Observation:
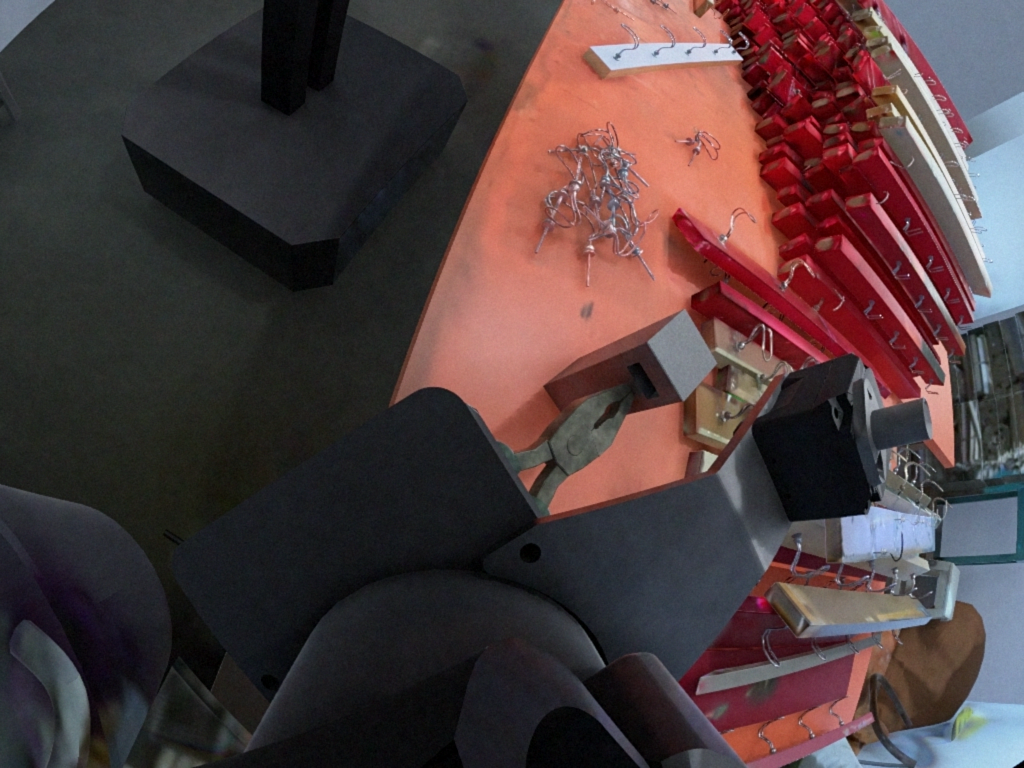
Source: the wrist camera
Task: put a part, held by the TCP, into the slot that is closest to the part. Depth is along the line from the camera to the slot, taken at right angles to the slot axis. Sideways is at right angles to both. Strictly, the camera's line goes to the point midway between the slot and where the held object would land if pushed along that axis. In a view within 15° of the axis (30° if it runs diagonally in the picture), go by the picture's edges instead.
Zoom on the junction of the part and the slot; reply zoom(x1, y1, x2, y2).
zoom(550, 350, 680, 480)
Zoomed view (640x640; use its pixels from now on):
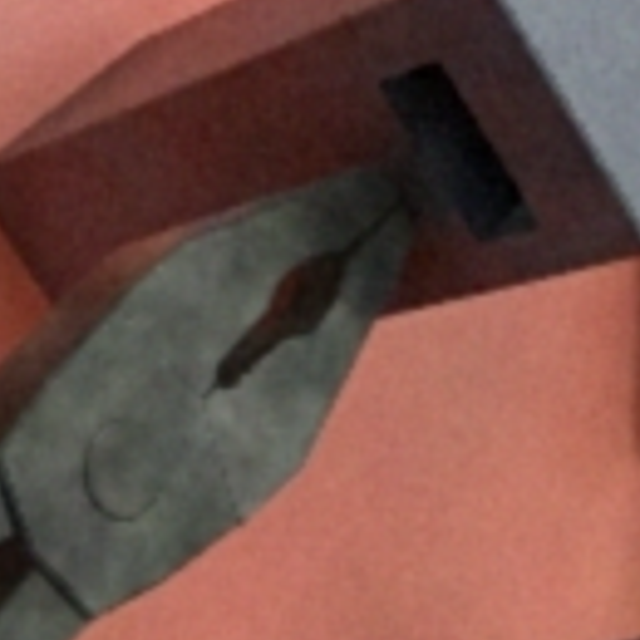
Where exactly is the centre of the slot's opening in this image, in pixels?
(459, 154)
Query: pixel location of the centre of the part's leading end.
(385, 201)
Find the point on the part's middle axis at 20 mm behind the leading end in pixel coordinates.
(258, 315)
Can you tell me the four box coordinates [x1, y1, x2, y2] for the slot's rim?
[376, 59, 542, 245]
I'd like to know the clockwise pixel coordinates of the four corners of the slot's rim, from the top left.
(376, 82), (438, 59), (542, 227), (478, 245)
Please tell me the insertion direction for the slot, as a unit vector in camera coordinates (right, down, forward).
[0.72, -0.53, 0.45]
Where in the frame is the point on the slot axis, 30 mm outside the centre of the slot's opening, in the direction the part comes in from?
(262, 339)
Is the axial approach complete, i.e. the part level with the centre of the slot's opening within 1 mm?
yes
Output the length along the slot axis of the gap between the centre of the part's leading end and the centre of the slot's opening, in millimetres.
1 mm
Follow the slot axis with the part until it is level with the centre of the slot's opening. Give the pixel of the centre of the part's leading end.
(389, 197)
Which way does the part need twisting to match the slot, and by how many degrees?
Counterclockwise, 8°
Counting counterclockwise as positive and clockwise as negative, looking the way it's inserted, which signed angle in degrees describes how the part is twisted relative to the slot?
-8°
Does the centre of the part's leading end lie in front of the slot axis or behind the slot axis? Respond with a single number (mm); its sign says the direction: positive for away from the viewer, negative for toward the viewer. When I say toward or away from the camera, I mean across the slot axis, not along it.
12
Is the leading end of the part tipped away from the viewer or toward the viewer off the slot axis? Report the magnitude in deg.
away, 1 deg
